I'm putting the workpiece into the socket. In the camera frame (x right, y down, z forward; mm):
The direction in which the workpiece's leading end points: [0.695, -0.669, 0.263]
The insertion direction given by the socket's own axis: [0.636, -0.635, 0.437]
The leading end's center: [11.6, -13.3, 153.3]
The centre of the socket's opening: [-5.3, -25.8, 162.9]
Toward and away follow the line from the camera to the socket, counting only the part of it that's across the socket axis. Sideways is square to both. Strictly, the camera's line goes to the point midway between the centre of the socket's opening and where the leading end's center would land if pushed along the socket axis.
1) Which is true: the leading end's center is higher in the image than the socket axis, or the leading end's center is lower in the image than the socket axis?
Lower
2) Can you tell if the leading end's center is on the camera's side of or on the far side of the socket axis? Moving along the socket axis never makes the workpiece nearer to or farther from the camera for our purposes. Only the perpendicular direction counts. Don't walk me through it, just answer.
Camera's side
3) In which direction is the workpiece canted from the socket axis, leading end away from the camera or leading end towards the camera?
Towards
